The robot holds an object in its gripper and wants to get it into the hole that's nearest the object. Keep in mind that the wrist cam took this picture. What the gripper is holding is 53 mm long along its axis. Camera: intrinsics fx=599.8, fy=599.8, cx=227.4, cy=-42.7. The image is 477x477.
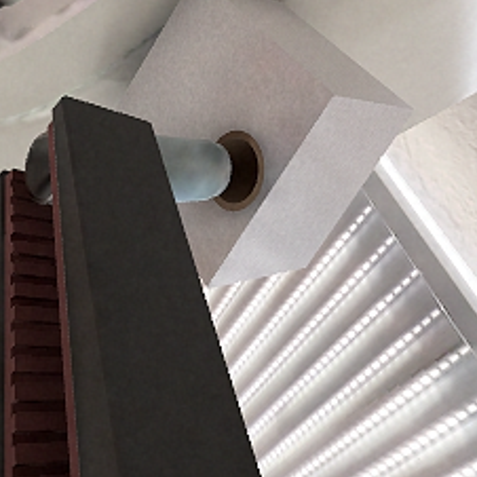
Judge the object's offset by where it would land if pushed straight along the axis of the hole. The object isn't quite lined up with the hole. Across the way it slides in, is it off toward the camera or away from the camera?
away
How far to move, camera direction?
4 mm toward the camera.
